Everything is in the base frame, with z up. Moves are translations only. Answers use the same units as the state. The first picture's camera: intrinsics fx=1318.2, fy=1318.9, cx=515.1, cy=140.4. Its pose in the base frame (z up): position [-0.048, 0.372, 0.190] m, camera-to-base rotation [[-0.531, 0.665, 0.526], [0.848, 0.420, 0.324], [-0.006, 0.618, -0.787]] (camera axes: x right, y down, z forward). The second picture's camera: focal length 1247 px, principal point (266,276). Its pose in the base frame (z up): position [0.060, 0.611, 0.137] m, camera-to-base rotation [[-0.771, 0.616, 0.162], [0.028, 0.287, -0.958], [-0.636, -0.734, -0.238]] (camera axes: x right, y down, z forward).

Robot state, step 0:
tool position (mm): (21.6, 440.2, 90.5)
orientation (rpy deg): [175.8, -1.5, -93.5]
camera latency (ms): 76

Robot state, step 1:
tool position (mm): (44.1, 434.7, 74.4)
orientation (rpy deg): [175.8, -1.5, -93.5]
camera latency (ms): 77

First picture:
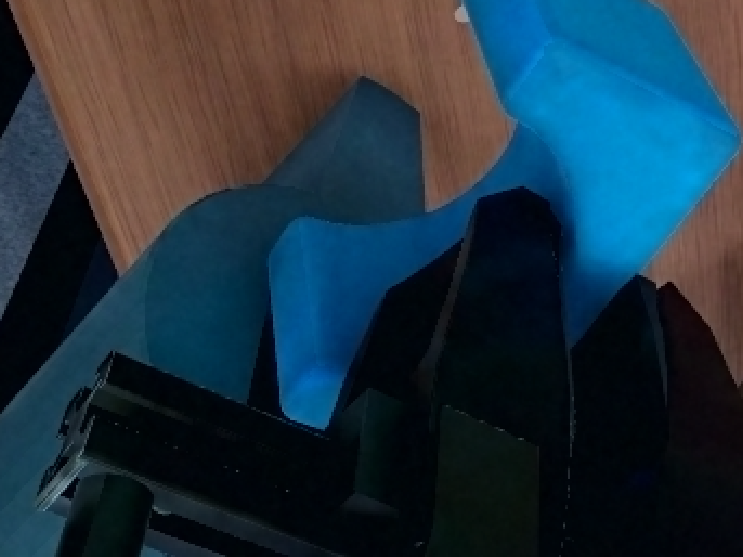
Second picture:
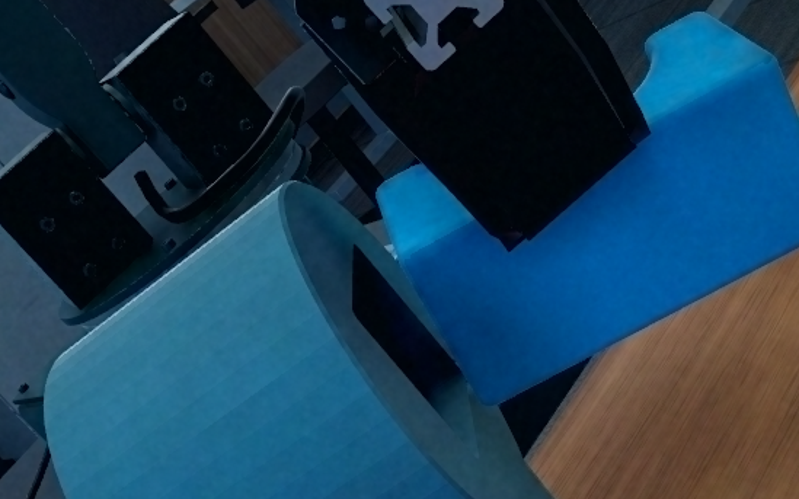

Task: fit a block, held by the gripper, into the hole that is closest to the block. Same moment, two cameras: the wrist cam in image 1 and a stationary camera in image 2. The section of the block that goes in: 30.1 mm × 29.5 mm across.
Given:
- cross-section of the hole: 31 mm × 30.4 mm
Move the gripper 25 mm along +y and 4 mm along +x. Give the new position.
(48.1, 459.7, 74.4)
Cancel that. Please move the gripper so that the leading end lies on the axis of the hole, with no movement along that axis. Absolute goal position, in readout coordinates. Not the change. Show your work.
Now at (44.1, 434.7, 74.4)
Move by (0.3, 2.5, -4.7)
x: 44.1 + 0.3 = 44.4
y: 434.7 + 2.5 = 437.2
z: 74.4 - 4.7 = 69.7
So: (44.4, 437.2, 69.7)
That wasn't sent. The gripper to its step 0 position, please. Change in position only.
(-22.5, 5.5, 16.1)
